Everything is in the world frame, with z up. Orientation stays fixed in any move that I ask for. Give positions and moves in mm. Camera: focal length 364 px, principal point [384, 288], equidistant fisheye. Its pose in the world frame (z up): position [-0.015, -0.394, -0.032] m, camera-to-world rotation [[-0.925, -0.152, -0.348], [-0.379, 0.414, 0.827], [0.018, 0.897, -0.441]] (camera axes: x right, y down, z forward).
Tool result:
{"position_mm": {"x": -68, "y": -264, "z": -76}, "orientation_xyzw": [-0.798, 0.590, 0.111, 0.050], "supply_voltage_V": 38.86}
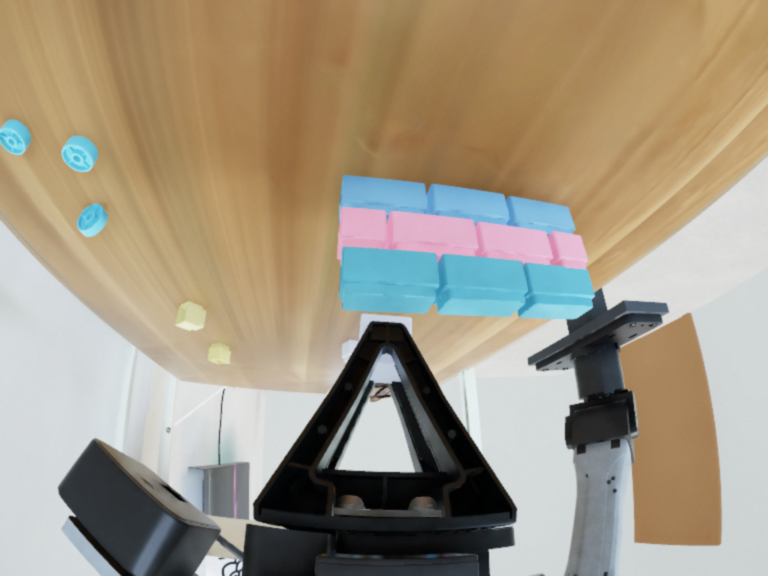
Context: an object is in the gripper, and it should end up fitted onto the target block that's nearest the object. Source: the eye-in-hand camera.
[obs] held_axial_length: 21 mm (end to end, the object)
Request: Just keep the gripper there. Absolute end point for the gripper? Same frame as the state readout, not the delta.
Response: {"x": -68, "y": -264, "z": -76}
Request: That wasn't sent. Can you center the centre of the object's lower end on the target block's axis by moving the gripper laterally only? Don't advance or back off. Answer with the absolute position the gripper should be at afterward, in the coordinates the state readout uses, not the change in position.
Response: {"x": -68, "y": -268, "z": -76}
